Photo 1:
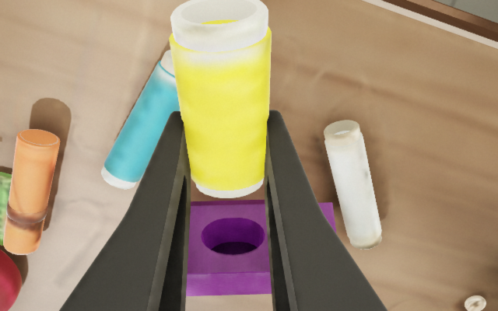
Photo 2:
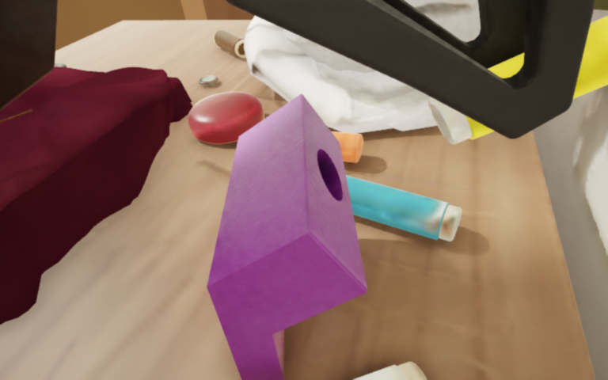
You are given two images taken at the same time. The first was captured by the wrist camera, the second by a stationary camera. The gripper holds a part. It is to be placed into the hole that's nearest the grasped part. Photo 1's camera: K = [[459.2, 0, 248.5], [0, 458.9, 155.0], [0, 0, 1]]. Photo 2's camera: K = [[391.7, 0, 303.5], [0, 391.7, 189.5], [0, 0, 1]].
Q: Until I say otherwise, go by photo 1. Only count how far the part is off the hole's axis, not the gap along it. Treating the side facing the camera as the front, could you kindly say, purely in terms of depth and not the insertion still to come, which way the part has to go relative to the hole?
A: Toward the front

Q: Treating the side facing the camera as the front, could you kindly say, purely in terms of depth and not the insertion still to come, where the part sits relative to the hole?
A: Behind it

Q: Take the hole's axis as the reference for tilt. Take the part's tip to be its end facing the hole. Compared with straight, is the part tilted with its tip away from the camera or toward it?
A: It's tilted with its tip toward the camera.

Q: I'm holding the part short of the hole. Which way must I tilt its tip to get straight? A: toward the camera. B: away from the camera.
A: B
